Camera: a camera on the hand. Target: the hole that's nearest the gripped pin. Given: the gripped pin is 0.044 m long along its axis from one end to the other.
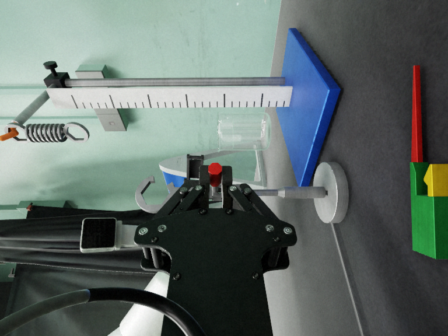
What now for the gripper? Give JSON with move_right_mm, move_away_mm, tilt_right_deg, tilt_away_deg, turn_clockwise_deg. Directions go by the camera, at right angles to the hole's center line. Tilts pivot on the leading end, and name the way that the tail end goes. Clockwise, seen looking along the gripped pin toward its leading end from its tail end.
{"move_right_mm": 4.6, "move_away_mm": 1.9, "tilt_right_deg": -1, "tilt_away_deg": 0, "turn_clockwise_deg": 0}
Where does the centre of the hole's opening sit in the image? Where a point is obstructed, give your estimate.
(219, 190)
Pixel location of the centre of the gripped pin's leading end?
(214, 191)
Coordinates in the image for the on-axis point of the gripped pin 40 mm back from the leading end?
(215, 170)
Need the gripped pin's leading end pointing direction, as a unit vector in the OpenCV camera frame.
[-0.04, 0.47, 0.88]
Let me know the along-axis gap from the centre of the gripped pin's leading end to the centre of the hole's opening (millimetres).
1 mm
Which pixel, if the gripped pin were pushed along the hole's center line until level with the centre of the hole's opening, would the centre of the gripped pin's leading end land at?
(214, 192)
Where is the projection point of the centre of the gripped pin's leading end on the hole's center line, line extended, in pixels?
(219, 189)
